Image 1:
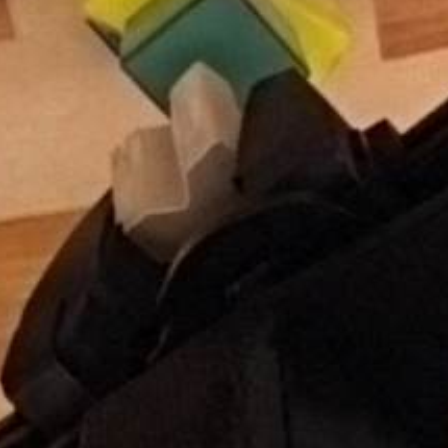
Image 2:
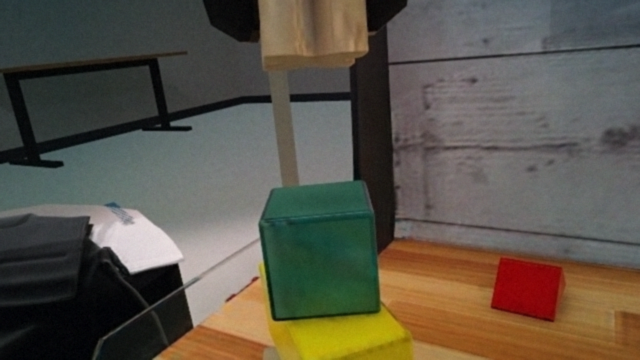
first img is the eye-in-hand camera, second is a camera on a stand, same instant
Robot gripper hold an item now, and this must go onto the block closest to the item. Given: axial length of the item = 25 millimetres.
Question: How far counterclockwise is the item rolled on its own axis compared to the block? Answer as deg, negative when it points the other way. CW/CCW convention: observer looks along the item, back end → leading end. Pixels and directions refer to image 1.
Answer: +8.7
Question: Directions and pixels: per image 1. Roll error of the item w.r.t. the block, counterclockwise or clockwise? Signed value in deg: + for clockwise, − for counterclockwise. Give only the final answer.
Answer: -8.7
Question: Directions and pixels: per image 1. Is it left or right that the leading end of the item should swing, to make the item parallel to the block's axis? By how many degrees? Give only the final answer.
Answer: 4.8° right
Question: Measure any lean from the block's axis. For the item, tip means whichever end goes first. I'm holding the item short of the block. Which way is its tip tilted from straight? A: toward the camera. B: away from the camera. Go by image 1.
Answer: A
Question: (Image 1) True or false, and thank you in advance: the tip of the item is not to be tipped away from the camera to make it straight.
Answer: False
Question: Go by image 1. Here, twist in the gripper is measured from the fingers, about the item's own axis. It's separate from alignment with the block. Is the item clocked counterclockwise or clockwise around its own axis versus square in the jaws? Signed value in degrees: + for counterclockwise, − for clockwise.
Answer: +8.5
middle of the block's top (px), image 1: [215, 71]
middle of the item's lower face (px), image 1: [204, 144]
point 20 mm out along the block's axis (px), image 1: [219, 108]
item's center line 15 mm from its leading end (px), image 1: [215, 194]
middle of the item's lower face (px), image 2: [312, 62]
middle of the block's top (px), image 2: [316, 197]
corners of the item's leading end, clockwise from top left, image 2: [263, 57], [370, 51], [350, 66], [263, 71]
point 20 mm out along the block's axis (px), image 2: [308, 127]
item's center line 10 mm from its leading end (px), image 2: [309, 21]
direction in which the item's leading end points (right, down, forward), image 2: [0.07, 0.99, 0.11]
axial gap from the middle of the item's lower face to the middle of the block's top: 36.7 mm
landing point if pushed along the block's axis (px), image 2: [326, 199]
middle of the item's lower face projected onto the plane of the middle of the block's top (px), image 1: [199, 71]
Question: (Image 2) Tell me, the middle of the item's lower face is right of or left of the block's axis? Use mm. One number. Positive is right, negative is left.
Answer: +2.6
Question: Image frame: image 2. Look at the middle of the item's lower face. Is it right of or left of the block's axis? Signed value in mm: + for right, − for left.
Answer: +2.6
